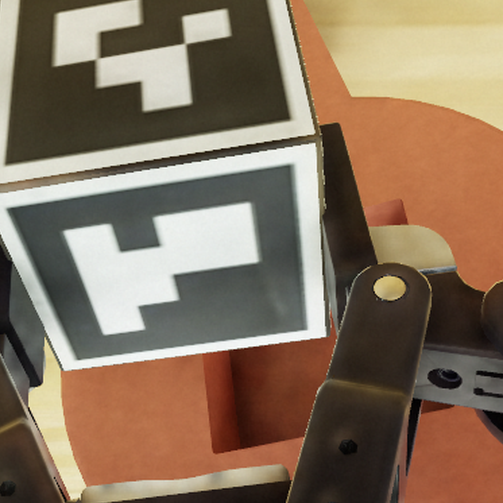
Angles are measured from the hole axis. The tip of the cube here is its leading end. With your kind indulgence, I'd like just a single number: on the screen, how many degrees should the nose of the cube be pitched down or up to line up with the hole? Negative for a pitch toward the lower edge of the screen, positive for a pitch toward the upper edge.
+8°
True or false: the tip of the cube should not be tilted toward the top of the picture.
False
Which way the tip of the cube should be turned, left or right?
It should be turned to the right.
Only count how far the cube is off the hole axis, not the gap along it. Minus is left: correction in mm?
18.1 mm
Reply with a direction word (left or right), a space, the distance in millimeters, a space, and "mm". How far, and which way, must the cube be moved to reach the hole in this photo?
right 18.1 mm
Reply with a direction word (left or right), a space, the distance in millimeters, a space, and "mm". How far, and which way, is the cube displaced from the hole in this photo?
left 18.1 mm
